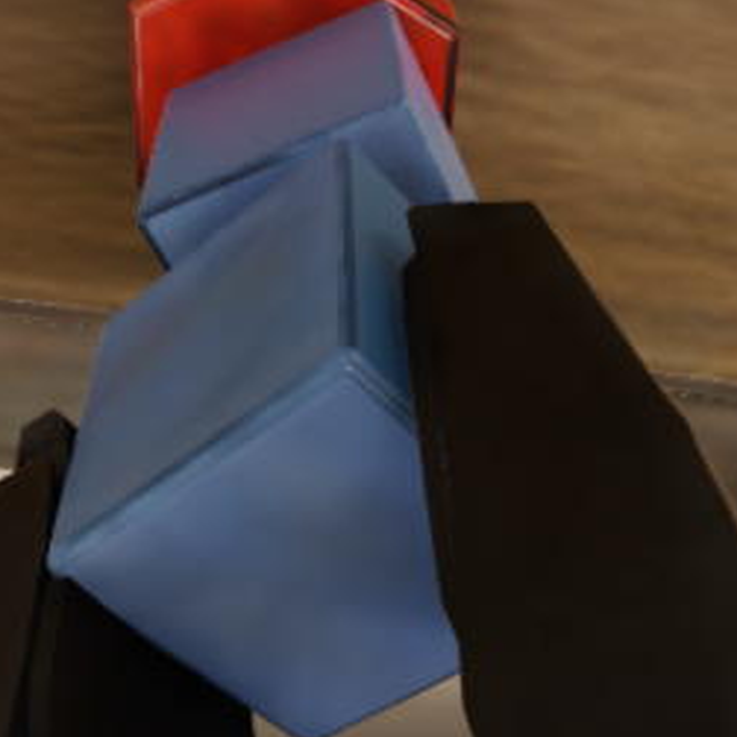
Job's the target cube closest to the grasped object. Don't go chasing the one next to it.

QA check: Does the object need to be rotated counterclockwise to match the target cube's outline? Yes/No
No

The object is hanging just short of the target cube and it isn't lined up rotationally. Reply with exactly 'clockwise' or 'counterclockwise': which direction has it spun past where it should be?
counterclockwise

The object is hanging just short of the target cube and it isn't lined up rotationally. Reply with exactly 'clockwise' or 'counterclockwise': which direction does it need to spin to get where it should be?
clockwise

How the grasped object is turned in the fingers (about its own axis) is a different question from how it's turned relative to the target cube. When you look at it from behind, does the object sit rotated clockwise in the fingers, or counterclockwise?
counterclockwise

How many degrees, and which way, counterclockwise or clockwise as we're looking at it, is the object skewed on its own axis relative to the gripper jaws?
7 degrees counterclockwise

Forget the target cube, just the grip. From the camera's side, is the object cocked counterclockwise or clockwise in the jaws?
counterclockwise
